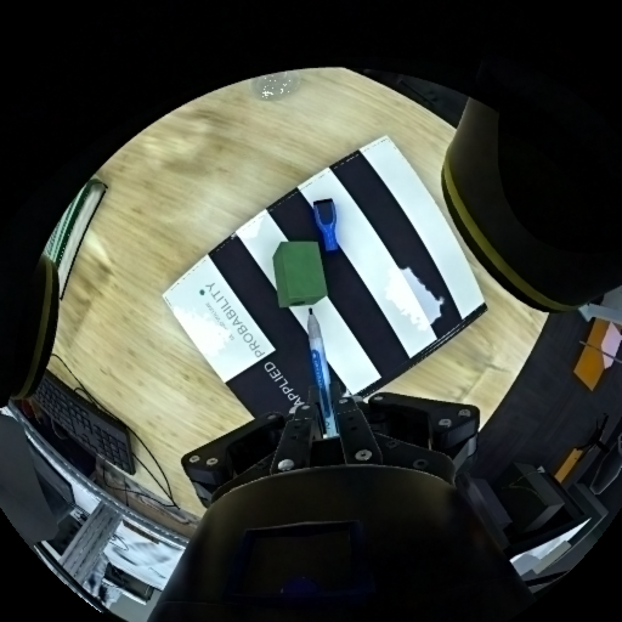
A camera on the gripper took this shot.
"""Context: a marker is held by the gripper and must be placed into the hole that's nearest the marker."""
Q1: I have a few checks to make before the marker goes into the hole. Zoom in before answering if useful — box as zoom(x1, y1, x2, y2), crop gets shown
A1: zoom(230, 280, 360, 410)
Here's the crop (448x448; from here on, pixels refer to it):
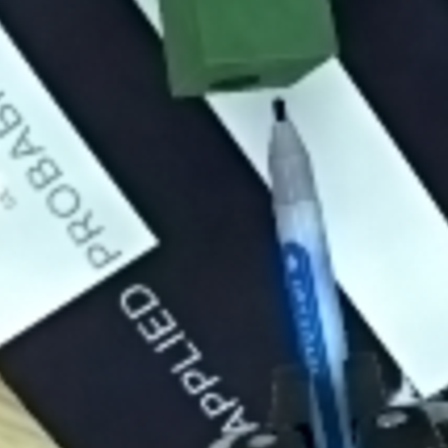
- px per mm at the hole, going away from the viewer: 1.0
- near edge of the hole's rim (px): (233, 77)
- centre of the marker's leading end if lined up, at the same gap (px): (239, 107)
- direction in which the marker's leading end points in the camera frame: [-0.18, -0.97, 0.16]
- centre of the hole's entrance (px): (235, 82)
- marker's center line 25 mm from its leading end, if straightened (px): (298, 217)
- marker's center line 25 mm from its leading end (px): (299, 217)
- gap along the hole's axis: 5 mm
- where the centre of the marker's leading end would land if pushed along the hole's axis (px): (273, 73)
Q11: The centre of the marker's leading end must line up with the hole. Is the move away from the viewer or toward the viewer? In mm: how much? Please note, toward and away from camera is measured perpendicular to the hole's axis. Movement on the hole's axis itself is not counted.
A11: Unclear from this view: probably between 1 mm toward and 16 mm away. A closer look or another angle would help.
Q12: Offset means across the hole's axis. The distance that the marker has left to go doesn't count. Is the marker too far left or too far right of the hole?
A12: right
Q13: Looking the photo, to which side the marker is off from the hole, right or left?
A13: Right
